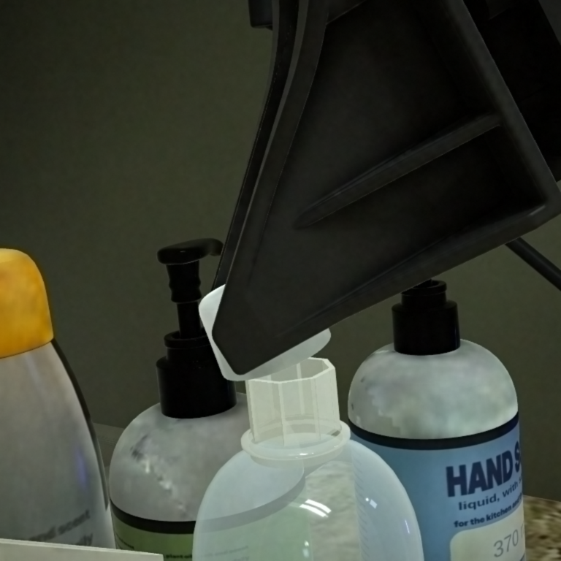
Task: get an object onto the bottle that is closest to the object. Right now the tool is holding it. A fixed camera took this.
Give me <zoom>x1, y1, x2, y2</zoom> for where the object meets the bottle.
<zoom>210, 280, 400, 470</zoom>
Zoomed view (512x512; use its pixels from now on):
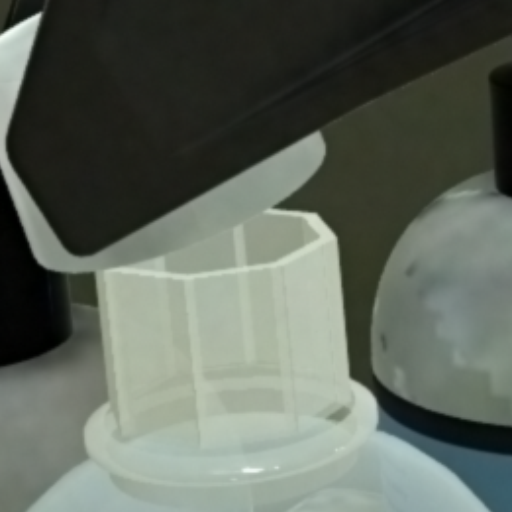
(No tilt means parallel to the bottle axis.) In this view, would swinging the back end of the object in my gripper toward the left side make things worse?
Yes
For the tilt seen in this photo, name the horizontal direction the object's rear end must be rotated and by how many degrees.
Right, 15°
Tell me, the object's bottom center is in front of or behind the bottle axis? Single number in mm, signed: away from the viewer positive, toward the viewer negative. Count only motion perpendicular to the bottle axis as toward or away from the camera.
-0.6
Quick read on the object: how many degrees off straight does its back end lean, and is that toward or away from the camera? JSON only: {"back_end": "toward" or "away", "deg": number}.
{"back_end": "toward", "deg": 2}
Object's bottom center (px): [180, 201]
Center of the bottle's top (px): [212, 241]
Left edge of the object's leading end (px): [35, 254]
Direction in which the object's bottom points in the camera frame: [0.35, 0.92, 0.20]
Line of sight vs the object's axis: 74°
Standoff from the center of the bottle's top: 4.3 mm
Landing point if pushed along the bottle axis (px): [185, 245]
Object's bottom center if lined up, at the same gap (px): [208, 196]
